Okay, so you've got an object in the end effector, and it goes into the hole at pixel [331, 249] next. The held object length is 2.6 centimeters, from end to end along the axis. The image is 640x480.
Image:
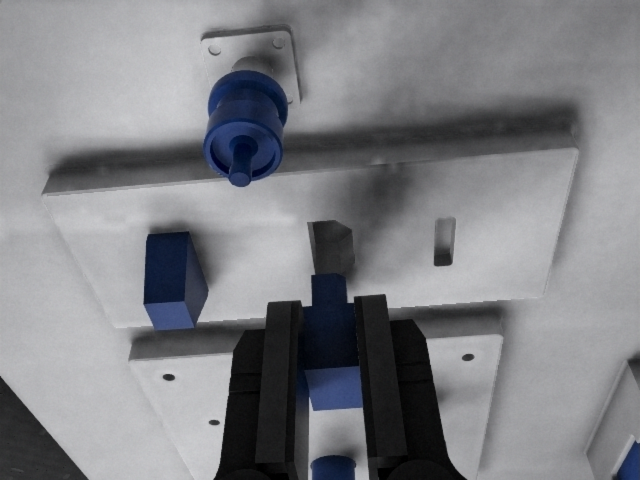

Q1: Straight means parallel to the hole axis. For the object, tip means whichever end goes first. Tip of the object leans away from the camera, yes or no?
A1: No
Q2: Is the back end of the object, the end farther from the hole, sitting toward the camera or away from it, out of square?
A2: Away from it
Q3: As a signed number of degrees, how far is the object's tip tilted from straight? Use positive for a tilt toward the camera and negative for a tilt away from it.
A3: +6°
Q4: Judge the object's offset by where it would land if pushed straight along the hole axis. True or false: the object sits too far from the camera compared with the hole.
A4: True
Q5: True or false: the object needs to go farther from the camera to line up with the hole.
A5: False
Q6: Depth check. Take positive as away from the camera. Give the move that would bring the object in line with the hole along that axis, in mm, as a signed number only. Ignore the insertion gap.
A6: -10.4
